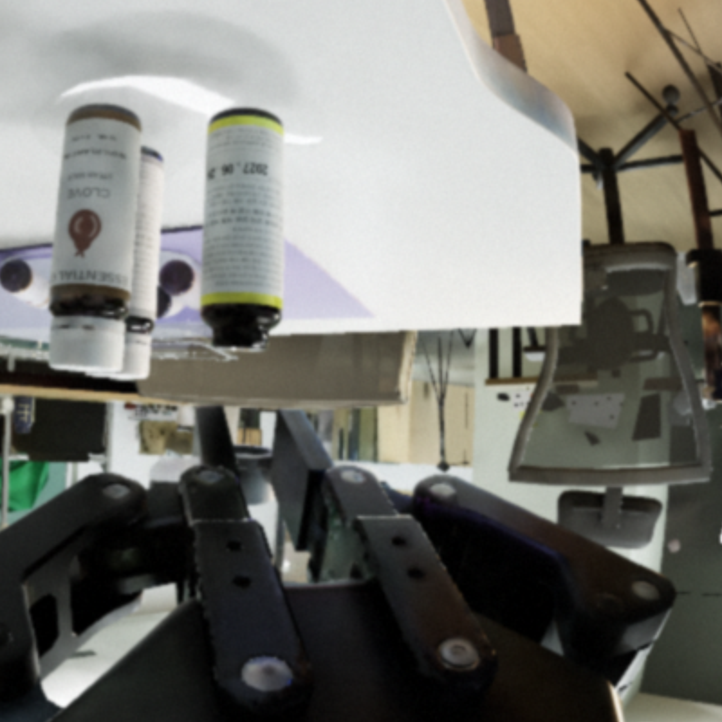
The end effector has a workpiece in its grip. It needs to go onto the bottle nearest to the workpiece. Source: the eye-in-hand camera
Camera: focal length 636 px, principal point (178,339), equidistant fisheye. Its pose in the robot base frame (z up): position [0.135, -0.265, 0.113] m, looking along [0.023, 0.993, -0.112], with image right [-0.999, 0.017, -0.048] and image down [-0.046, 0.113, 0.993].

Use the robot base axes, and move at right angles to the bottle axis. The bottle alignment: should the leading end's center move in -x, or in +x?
+x
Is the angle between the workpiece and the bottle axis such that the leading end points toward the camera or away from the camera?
Toward
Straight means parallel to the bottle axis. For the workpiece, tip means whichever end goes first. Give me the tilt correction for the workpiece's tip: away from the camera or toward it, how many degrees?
Away from the camera, 6°
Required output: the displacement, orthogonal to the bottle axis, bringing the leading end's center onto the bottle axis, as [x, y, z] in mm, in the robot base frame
[1.9, -1.7, 0.0]
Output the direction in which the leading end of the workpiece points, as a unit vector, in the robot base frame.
[0.00, -0.11, -0.99]
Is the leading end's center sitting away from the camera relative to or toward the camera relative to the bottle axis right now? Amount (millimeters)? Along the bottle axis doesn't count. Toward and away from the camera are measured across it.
Unclear from this view: probably between 15 mm toward and 6 mm away. A closer look or another angle would help.
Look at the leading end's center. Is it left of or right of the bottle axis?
Right
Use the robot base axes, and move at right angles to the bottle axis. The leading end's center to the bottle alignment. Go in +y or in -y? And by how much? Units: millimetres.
Hard to tell from this view: somewhere between 14 mm -y and 3 mm +y. A closer look or another angle would help.
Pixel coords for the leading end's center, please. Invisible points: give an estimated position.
(241,450)
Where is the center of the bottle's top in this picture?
(239,348)
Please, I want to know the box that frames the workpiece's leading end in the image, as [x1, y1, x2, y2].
[204, 443, 279, 457]
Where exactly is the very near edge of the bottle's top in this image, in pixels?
(239,345)
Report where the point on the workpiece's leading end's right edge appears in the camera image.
(279,452)
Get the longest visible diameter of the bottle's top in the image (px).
56 px
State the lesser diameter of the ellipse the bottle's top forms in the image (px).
6 px
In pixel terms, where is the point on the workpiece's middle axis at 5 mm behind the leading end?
(240,467)
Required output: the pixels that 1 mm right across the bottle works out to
3.5
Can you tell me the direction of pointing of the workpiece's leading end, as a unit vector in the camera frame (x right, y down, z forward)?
[0.05, -1.00, 0.00]
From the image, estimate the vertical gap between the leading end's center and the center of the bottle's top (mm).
29 mm
